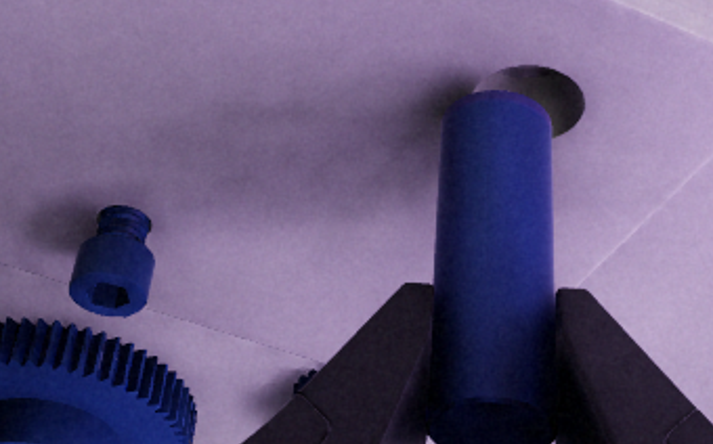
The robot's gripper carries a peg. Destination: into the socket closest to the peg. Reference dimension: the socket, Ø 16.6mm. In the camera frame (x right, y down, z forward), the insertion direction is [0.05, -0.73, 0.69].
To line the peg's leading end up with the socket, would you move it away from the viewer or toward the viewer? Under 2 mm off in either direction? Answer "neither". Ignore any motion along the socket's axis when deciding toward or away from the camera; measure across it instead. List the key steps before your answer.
Leading end at (496, 124), socket at (527, 105)
Gap along the axis ≈ 6.6 mm
Pushed straight in, it lands at (496, 91)
Its miss has a component of 14.4 px toward the viewer
Scale that way ≈ 4.59 px/mm
Offset = 14.4 / 4.59 = 3.1 mm
=> Away

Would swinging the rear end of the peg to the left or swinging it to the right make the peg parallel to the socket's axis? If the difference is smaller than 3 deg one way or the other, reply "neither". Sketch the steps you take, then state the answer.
Leading end at (496, 124)
30 mm back along its center line: (492, 299)
If it were straight, that would be at (494, 296)
The difference has a component of 1.8 px to the left
At about 7.7 px/mm, that's 1.8 / 7.7 = 0.2 mm
Its rear end leans asin(0.2 / 30) = 0° that way
=> neither
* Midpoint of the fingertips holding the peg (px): (503, 305)
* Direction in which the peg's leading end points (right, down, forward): [0.06, -0.74, 0.67]
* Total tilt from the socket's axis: 1 deg
